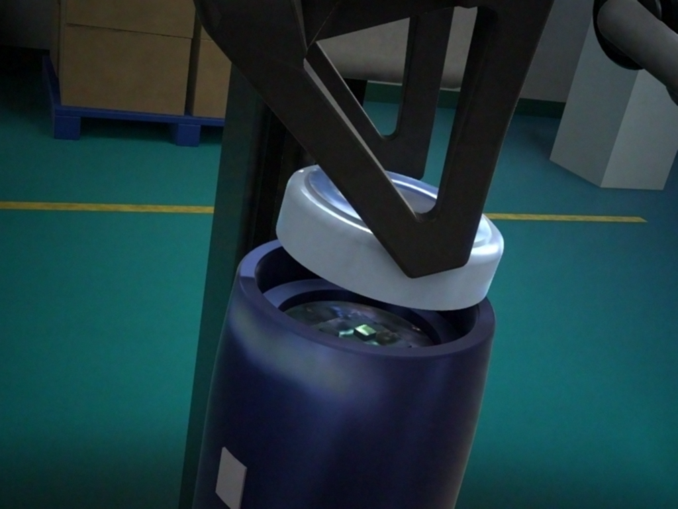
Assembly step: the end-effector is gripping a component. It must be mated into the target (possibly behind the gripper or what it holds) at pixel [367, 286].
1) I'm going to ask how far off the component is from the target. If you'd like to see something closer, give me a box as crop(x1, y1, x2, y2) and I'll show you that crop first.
crop(170, 80, 590, 500)
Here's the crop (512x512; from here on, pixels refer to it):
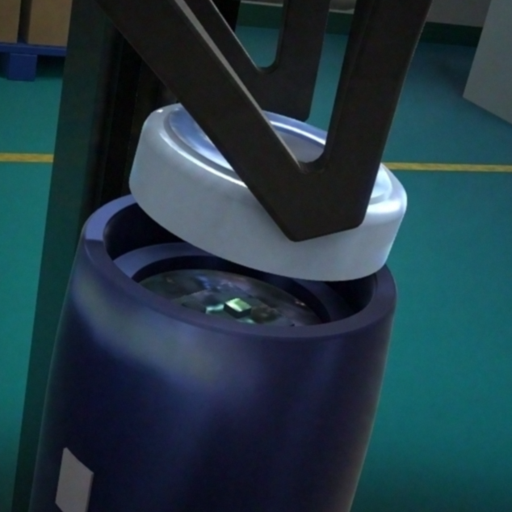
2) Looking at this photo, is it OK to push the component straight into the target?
Not yet. Tilt the component's tail end 5 deg left, pivoting on its bottom. Move the component 2 mm left and 3 mm toward the camera. Then slide it straight in.
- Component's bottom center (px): (259, 211)
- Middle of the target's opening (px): (241, 252)
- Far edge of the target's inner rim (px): (252, 201)
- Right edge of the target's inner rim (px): (377, 282)
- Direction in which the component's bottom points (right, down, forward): [-0.26, 0.88, 0.38]
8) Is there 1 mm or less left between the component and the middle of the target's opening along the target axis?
No
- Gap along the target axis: 9 mm
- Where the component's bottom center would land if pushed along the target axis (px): (251, 248)
